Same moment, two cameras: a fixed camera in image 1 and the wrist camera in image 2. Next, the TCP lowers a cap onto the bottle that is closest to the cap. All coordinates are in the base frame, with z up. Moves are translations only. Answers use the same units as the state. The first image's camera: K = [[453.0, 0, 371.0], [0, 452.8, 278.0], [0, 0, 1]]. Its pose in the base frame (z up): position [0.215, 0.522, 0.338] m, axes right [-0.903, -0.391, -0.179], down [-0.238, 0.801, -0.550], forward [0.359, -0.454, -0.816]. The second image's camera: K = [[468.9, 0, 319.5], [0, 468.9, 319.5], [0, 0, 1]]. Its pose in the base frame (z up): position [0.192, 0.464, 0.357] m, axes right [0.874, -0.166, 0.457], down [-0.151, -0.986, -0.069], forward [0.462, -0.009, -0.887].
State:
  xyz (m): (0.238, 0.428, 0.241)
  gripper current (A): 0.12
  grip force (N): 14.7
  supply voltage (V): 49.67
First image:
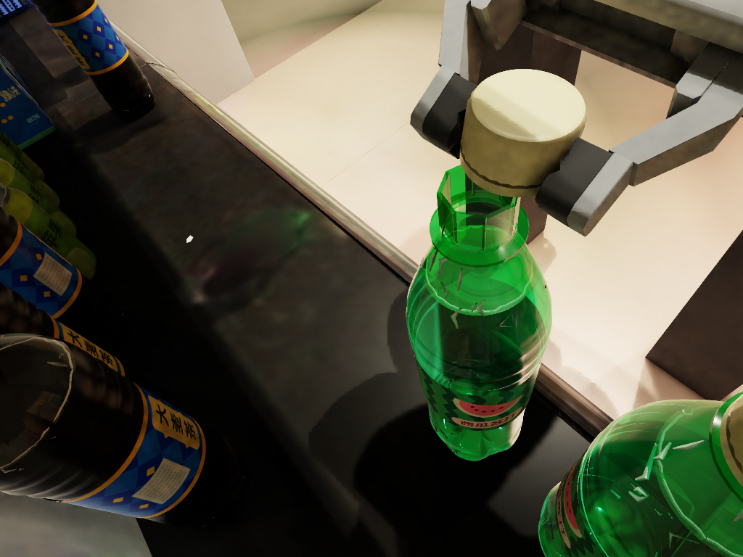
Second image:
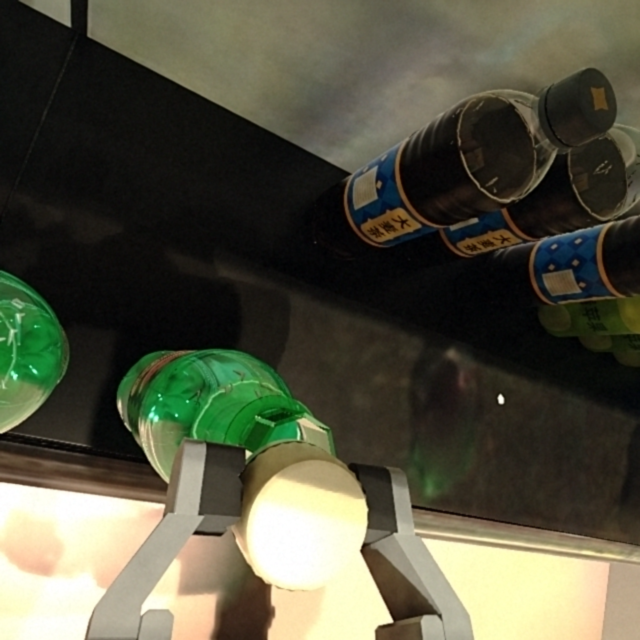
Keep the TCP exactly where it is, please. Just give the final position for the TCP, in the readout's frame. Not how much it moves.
(0.238, 0.428, 0.241)
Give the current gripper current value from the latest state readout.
0.12 A
